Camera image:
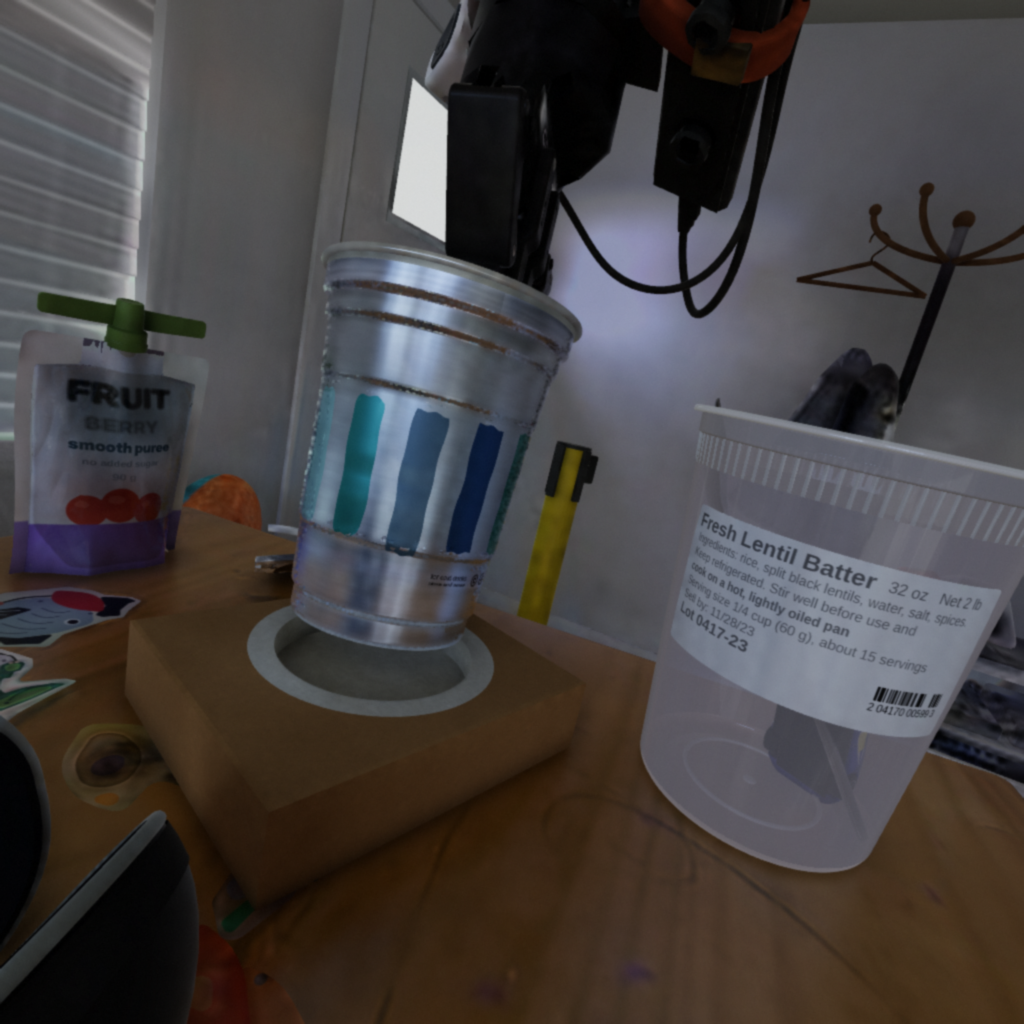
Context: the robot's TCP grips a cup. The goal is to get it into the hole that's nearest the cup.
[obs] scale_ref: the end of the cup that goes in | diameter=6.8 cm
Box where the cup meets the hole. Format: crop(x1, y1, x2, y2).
crop(200, 200, 810, 810)
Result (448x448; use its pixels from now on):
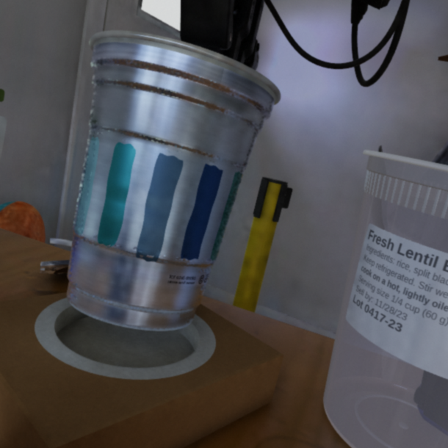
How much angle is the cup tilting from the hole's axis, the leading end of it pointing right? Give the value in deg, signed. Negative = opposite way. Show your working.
Leading end at [131, 307]
50 mm back along its center line: [153, 214]
If it were straight, that would be at [147, 215]
The difference has a component of 6.1 px right
At about 2.01 px/mm, that's 6.1 / 2.01 = 3.0 mm
Its back end leans asin(3.0 / 50) = 3° that way, so its leading end points left
Answer: -3
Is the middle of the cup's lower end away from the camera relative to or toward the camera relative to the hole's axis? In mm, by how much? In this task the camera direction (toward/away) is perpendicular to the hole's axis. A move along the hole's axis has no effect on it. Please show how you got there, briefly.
Leading end at [131, 307], hole at [130, 327]
Gap along the axis ≈ 6.6 mm
Pushed straight in, it lands at [129, 318]
Its miss has a component of 8.8 px away from the camera
Scale that way ≈ 0.9 px/mm
Offset = 8.8 / 0.9 = 9.8 mm
Answer: 9.8 mm away
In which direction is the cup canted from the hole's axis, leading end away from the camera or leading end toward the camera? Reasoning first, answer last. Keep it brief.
If it were straight, the cup would be seen about 65° from end-on
It's seen about 73° from end-on
Its back end leans 73 - 65 = 8° away from the camera, so its leading end points toward the camera
Answer: toward
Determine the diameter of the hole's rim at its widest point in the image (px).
146
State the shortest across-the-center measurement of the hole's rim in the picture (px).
68
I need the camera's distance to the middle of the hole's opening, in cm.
23.2 cm
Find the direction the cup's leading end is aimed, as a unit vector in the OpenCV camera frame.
[-0.25, 0.97, 0.07]
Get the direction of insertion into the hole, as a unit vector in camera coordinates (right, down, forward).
[-0.21, 0.95, 0.22]
